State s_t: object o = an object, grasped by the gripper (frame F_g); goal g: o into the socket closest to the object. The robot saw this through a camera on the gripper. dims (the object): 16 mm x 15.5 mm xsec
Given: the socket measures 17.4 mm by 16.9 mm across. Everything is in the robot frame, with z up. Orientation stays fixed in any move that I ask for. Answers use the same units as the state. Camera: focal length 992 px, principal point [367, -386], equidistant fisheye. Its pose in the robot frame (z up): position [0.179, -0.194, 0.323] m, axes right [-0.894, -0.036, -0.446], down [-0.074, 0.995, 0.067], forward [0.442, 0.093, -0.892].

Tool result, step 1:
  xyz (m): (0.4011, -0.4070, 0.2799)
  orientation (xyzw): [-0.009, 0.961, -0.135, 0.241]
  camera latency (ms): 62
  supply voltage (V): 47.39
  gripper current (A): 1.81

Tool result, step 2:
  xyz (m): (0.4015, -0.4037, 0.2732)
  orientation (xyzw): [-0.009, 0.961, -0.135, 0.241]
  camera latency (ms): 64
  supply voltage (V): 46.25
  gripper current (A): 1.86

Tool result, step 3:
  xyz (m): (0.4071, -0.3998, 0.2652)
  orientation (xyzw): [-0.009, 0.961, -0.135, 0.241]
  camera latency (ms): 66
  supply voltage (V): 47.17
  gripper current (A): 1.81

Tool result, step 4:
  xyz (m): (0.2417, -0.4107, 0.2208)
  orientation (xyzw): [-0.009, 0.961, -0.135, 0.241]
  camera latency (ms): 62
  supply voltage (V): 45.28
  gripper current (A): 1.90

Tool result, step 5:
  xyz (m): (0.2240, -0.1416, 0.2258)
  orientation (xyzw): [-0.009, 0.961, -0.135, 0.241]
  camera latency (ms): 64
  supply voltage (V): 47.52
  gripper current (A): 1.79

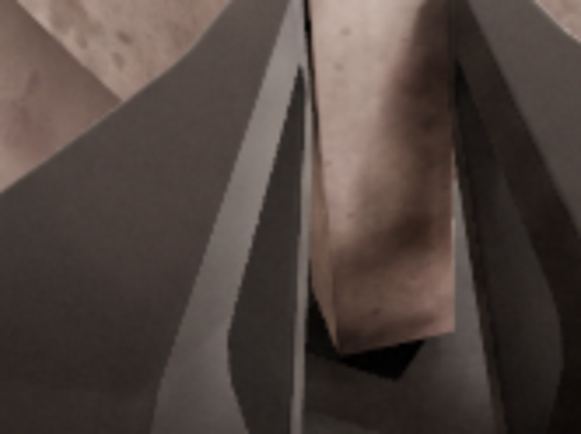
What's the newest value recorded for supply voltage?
47.52 V
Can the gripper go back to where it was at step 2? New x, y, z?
(0.4015, -0.4037, 0.2732)
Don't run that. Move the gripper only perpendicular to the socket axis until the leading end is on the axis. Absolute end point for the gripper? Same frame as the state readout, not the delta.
(0.2254, -0.1415, 0.2277)
